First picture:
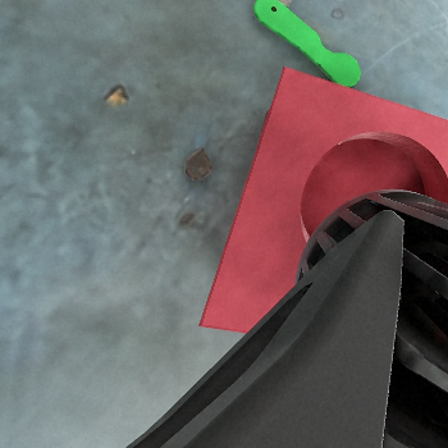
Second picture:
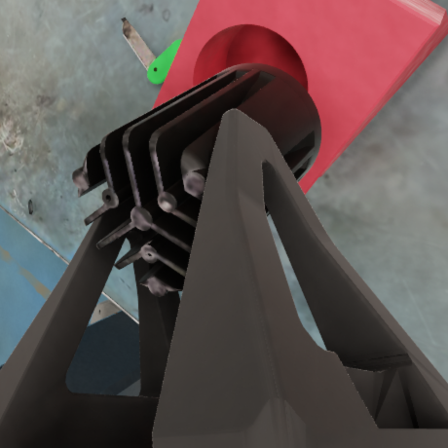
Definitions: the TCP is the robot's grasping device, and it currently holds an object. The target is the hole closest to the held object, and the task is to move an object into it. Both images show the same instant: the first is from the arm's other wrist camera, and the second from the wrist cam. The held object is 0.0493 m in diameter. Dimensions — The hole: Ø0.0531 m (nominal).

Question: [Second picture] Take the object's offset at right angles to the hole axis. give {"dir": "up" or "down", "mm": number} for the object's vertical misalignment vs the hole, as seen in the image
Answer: {"dir": "down", "mm": 6}
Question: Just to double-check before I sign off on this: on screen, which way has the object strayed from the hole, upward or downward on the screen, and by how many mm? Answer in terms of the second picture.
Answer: Downward, 6 mm
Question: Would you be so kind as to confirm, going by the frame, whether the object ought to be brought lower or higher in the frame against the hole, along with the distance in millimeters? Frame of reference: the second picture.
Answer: Higher, 6 mm
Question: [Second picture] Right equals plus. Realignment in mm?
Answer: -16 mm
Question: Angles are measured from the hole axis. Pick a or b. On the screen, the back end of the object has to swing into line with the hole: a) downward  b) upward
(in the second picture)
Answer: a
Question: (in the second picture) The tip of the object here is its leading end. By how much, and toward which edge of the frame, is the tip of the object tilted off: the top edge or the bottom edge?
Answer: 2° toward the bottom edge
